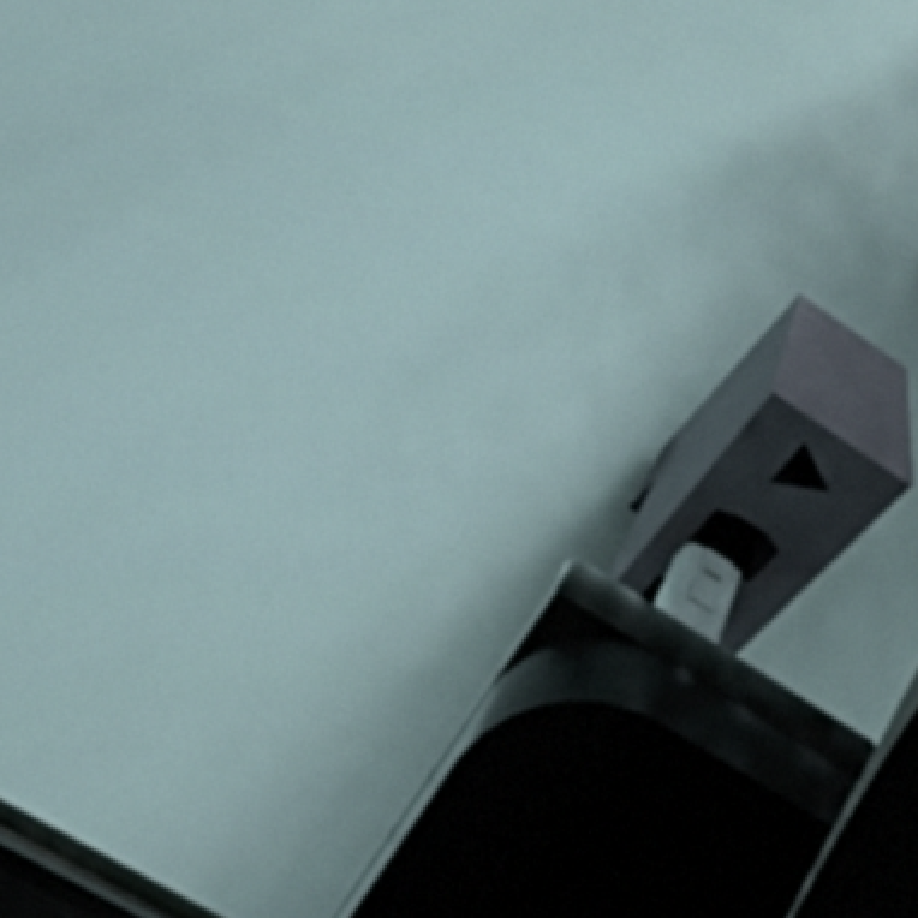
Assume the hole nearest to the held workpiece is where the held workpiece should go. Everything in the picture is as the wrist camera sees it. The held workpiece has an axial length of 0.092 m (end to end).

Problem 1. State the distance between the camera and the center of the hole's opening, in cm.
13.4 cm
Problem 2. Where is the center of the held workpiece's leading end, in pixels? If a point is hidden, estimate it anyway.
(708, 565)
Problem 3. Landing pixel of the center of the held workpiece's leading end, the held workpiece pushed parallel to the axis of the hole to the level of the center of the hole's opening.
(712, 551)
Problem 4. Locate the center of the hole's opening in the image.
(734, 544)
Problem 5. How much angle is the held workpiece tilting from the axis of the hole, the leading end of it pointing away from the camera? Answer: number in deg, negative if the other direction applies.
-12
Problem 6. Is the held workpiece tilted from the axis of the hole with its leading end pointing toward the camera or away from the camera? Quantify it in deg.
toward, 12 degrees
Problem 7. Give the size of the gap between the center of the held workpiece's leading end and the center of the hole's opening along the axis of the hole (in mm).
4 mm
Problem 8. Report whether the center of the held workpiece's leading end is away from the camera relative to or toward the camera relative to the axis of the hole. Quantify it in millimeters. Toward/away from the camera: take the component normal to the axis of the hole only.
away, 3 mm
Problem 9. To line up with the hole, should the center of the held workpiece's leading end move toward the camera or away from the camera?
toward
